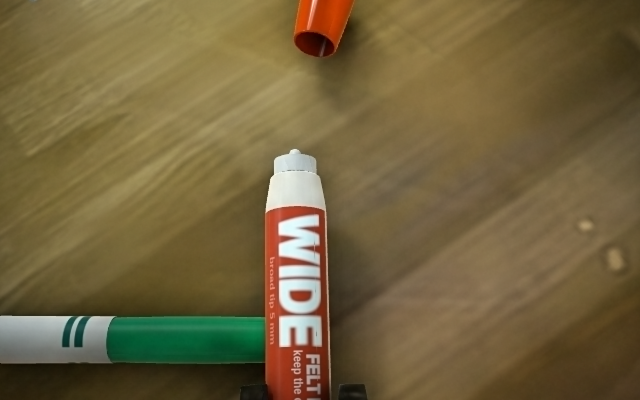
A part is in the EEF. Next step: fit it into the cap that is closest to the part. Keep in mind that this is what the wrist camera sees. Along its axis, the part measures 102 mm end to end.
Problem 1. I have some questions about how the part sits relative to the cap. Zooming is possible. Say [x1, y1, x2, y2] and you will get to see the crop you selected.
[150, 0, 480, 330]
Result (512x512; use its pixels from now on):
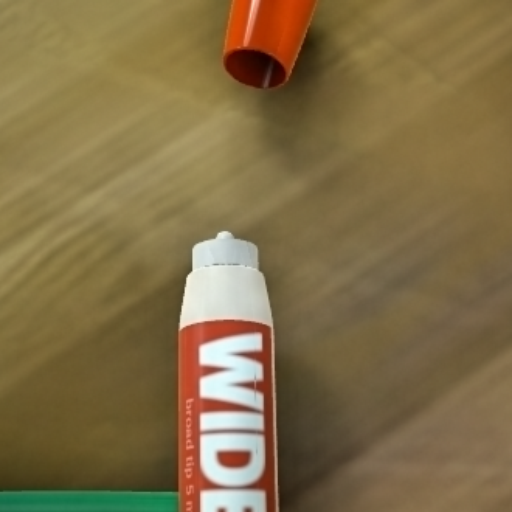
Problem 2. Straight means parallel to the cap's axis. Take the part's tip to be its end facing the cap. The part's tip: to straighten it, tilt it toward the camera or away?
Away, by 4°.
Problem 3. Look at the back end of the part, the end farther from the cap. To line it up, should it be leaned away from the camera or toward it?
Toward it
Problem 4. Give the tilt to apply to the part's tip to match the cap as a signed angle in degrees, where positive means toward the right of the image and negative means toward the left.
+15°
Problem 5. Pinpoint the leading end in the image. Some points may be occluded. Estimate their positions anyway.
(224, 231)
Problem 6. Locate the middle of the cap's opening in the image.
(255, 69)
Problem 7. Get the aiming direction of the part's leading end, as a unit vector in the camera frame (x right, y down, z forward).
[-0.02, -0.96, 0.28]
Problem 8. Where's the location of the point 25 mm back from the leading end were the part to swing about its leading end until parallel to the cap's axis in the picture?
(193, 348)
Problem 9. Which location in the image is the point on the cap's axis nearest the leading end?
(209, 235)
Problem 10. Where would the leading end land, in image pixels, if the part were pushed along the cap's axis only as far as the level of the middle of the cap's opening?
(270, 63)
